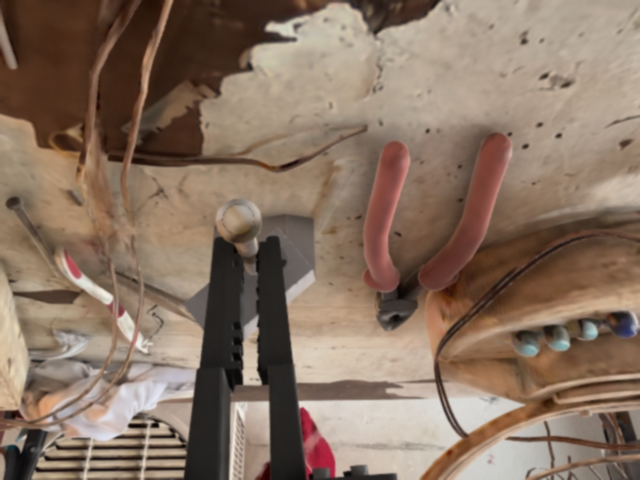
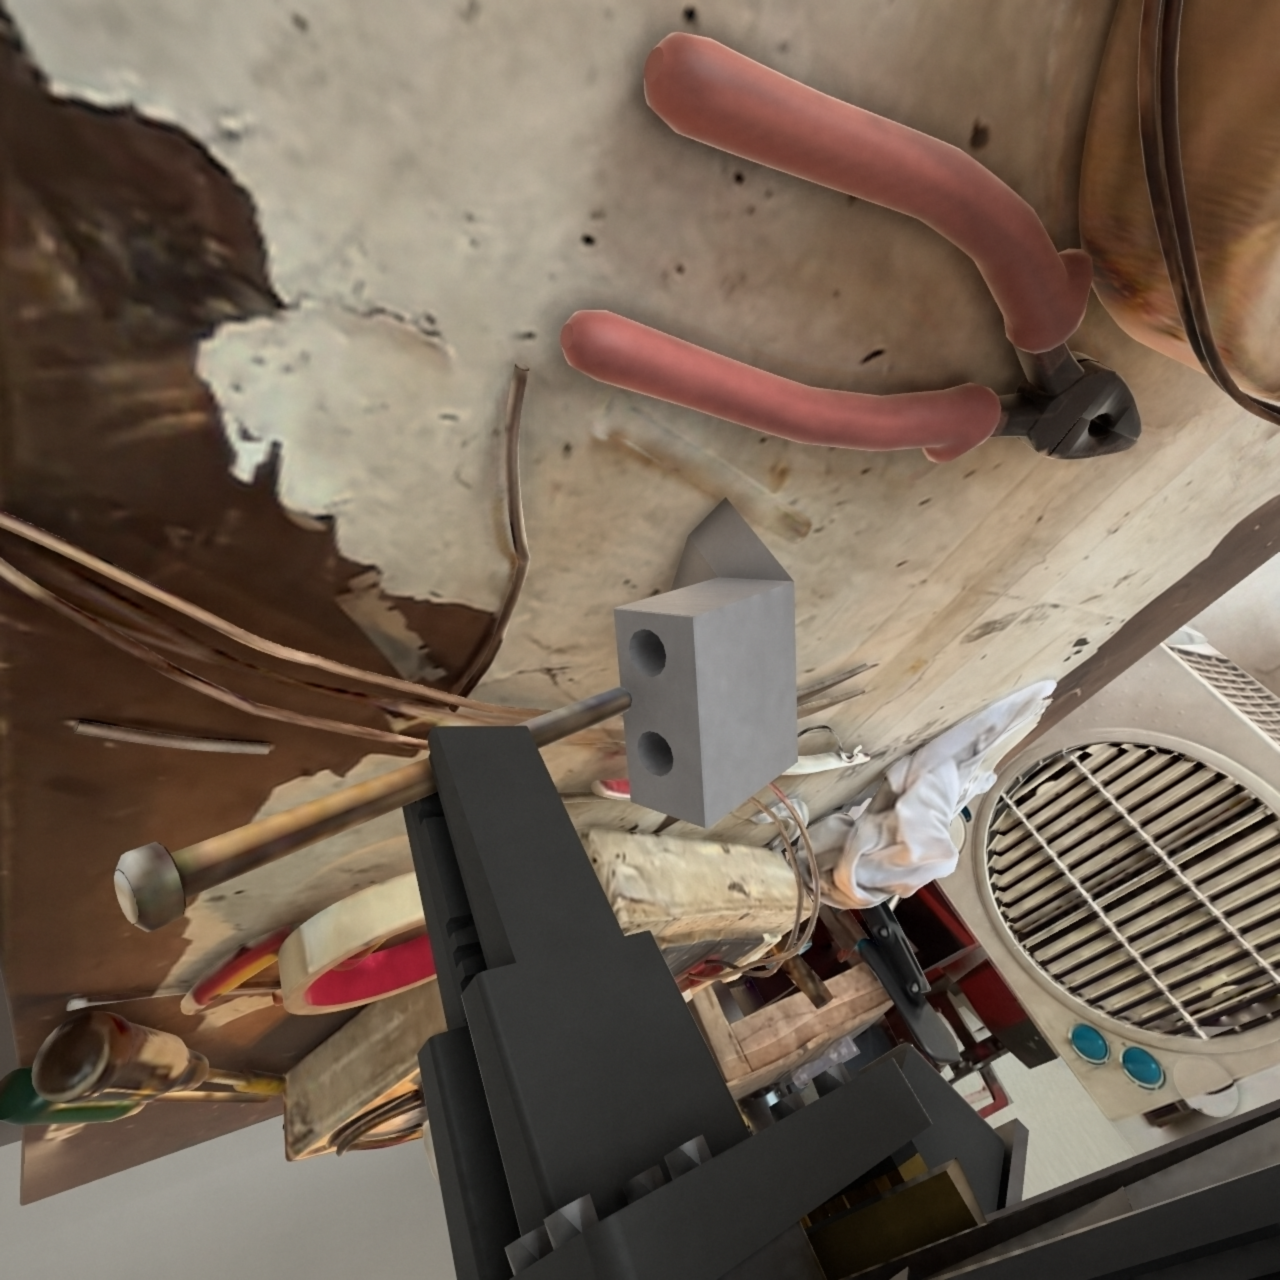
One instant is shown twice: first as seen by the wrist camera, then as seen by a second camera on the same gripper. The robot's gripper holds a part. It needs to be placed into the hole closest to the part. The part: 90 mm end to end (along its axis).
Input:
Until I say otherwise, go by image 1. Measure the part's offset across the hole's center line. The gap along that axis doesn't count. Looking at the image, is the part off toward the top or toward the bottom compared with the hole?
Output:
It's off toward the bottom of the image.
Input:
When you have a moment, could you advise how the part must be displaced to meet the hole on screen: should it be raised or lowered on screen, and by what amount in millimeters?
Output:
Raised, 5 mm
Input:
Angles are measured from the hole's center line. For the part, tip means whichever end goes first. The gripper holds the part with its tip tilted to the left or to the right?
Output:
The tip is tilted to the left.
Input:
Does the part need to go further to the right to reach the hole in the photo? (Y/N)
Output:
Y
